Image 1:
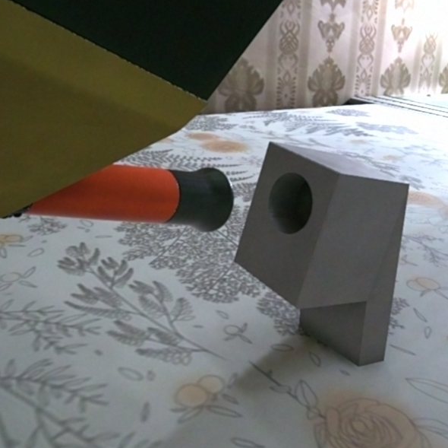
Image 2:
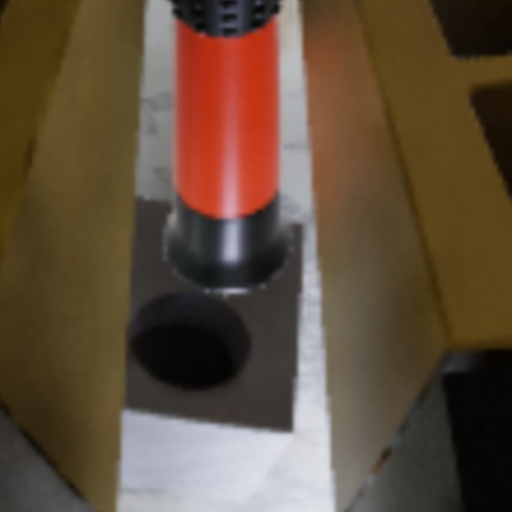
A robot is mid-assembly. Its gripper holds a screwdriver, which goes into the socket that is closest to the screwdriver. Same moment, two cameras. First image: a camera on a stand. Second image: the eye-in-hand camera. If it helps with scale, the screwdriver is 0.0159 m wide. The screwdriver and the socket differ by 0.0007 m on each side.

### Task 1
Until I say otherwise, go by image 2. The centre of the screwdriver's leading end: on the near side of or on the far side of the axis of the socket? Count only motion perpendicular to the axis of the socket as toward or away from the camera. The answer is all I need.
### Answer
Far side

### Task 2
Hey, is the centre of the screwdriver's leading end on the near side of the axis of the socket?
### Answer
No

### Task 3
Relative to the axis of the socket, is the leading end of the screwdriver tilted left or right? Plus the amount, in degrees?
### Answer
10 degrees right

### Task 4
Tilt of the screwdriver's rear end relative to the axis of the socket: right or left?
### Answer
Left

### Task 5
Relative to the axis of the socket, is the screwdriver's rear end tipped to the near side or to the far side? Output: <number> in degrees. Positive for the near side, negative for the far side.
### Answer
6

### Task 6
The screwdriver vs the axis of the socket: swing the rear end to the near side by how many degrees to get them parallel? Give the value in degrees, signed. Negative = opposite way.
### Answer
-6
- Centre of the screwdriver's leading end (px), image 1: [212, 200]
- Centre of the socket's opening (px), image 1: [289, 203]
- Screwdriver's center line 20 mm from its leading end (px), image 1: [149, 195]
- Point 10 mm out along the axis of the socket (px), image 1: [263, 201]
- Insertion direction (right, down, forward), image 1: [0.71, 0.06, 0.70]
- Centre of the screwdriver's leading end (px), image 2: [227, 246]
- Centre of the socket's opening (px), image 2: [190, 339]
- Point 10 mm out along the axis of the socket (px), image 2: [202, 309]
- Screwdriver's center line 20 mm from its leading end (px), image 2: [227, 162]
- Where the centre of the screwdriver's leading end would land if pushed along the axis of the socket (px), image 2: [192, 335]
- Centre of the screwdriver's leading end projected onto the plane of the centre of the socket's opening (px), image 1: [288, 205]
